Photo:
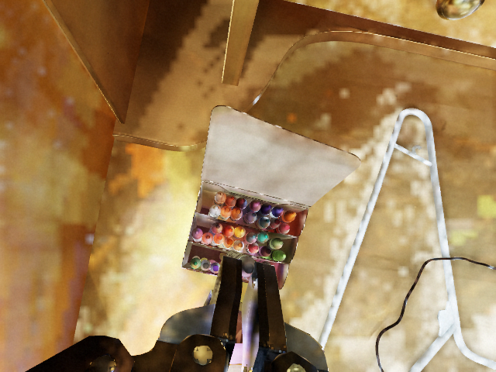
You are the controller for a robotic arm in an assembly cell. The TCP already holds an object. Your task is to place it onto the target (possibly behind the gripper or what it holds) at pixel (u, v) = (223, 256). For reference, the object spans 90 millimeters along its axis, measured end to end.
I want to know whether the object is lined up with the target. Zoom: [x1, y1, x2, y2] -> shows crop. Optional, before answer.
[170, 200, 270, 300]
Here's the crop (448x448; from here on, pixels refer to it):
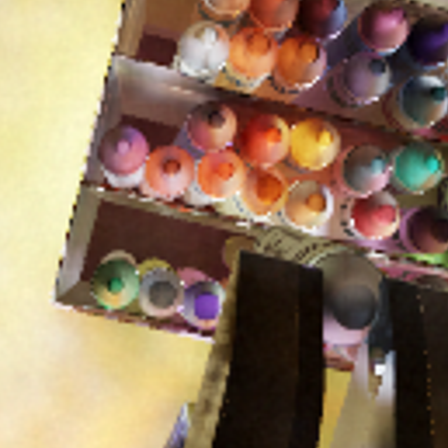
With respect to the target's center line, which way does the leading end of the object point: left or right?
right
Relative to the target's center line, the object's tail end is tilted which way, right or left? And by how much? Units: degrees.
left, 2 deg
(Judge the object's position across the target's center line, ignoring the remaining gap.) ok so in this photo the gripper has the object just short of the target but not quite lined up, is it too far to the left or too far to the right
too far to the left
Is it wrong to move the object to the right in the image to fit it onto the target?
No
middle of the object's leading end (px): (279, 252)
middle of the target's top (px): (241, 254)
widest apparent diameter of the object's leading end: 57 px
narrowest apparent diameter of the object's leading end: 55 px
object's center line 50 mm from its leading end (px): (310, 275)
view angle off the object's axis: 5 deg
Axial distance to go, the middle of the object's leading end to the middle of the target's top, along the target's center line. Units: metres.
Unclear from nearly end-on: roughly 0.098 to 0.130 m. A side view would settle it.
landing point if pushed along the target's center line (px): (227, 244)
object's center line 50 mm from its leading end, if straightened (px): (330, 260)
